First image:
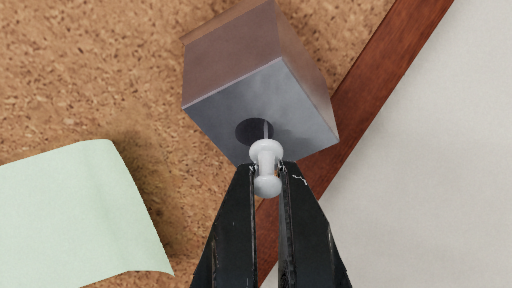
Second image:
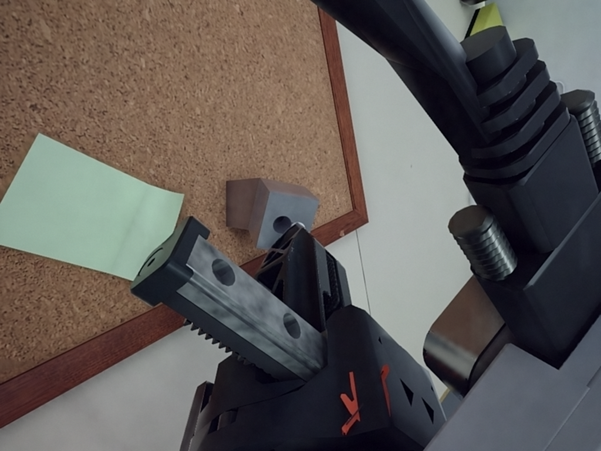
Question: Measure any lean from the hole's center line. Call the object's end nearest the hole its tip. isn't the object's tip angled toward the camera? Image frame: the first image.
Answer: no
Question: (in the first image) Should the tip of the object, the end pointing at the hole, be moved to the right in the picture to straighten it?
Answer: No
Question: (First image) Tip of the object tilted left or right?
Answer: Right
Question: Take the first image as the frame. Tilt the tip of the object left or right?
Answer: Left
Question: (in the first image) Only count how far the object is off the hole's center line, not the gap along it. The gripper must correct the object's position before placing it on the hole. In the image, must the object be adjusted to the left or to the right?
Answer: To the left
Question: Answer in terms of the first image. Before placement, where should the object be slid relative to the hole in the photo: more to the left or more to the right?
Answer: It should be slid more to the left.
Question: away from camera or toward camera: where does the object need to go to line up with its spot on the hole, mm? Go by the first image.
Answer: away from camera, 4.1 mm
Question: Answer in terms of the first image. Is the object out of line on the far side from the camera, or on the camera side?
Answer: On the camera side, 4.1 mm.
